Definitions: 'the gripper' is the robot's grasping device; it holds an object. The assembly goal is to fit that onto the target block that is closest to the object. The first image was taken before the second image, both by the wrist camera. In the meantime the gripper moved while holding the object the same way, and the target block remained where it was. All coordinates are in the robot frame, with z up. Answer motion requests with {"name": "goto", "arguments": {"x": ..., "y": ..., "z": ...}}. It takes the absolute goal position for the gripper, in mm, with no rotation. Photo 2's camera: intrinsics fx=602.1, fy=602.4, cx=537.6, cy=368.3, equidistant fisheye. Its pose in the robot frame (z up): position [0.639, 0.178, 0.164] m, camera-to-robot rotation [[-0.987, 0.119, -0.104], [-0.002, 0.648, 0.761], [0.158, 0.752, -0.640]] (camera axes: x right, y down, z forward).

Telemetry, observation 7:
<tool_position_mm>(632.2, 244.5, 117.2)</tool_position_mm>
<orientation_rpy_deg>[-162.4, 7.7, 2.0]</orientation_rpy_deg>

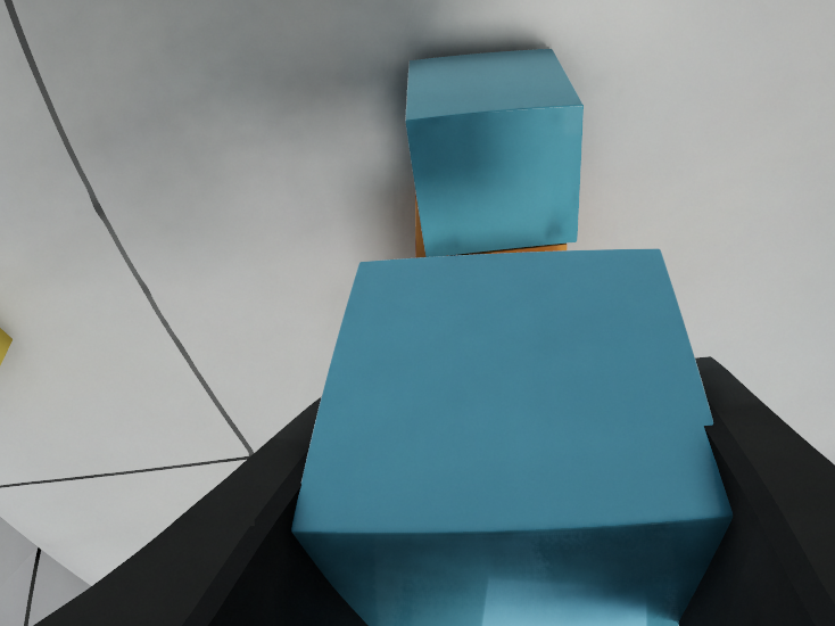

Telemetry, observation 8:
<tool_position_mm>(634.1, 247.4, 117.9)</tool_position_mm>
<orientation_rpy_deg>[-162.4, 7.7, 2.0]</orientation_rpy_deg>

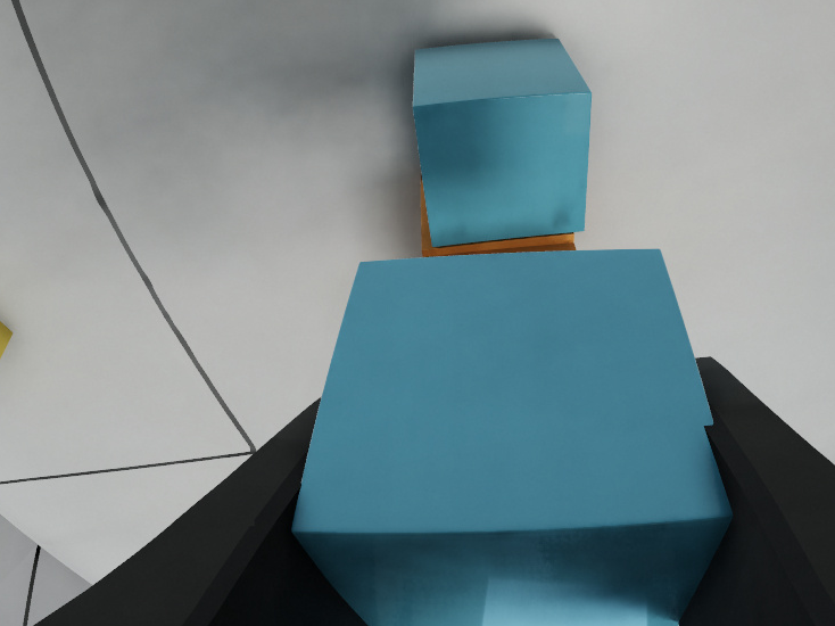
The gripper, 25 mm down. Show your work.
Now at (634.1, 247.4, 117.9)
Move by (0.0, 0.0, -25.0)
x: 634.1 + 0.0 = 634.1
y: 247.4 + 0.0 = 247.4
z: 117.9 - 25.0 = 92.9
So: {"name": "goto", "arguments": {"x": 634.1, "y": 247.4, "z": 92.9}}
